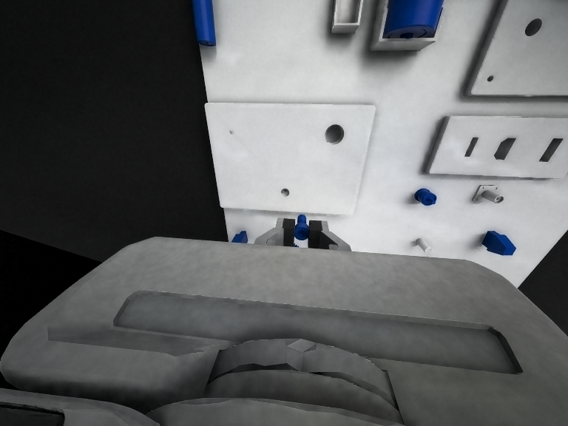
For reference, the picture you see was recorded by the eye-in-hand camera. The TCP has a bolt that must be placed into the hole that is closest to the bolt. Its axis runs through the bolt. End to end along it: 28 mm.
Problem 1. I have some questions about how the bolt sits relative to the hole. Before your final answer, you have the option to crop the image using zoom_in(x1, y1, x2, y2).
zoom_in(240, 160, 340, 260)
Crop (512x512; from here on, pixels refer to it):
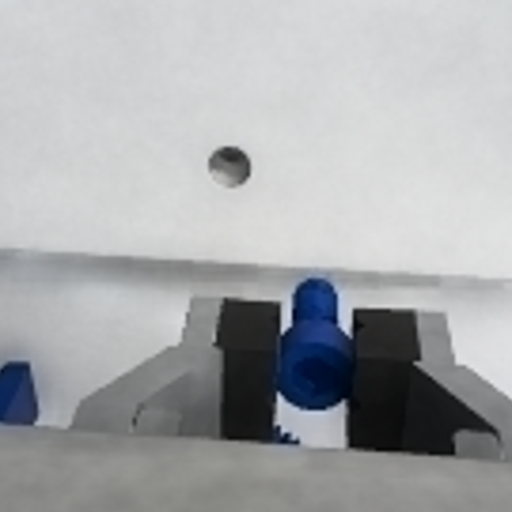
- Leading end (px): [315, 298]
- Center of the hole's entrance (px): [229, 167]
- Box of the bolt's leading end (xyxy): [293, 277, 338, 317]
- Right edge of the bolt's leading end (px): [338, 301]
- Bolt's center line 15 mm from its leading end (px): [314, 337]
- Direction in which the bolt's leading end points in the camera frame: [0.10, -0.41, 0.91]
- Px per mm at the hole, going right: 4.8
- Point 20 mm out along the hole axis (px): [219, 206]
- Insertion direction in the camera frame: [0.10, -0.46, 0.88]
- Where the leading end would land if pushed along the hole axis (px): [318, 220]
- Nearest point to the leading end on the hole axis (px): [211, 237]
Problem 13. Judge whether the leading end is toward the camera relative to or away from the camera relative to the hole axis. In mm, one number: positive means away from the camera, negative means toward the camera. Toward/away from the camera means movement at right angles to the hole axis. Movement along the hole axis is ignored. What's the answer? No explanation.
+9.3
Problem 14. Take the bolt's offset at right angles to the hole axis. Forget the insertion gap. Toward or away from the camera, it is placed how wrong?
Too far away from the camera
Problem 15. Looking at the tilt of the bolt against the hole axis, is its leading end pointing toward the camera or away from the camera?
Away
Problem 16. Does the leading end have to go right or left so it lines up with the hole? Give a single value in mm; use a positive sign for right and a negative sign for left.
-20.1
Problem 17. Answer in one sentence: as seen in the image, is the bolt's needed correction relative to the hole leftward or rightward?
Its needed correction is leftward.
